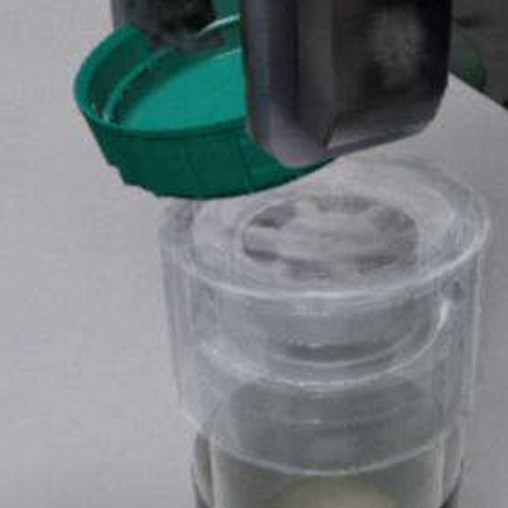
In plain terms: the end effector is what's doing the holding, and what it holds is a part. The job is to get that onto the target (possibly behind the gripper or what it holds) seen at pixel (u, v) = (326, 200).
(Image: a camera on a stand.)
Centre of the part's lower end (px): (255, 117)
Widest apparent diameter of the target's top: 268 px
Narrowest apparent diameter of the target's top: 128 px
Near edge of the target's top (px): (333, 272)
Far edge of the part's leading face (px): (253, 50)
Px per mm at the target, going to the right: 7.1
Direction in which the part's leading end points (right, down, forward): [0.20, 0.79, 0.58]
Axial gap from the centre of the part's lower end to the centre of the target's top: 13.0 mm
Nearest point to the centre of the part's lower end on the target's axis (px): (325, 115)
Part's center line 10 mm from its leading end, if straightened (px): (251, 46)
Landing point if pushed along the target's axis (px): (259, 203)

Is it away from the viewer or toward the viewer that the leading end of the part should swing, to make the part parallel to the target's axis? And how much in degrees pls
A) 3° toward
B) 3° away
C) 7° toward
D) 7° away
C
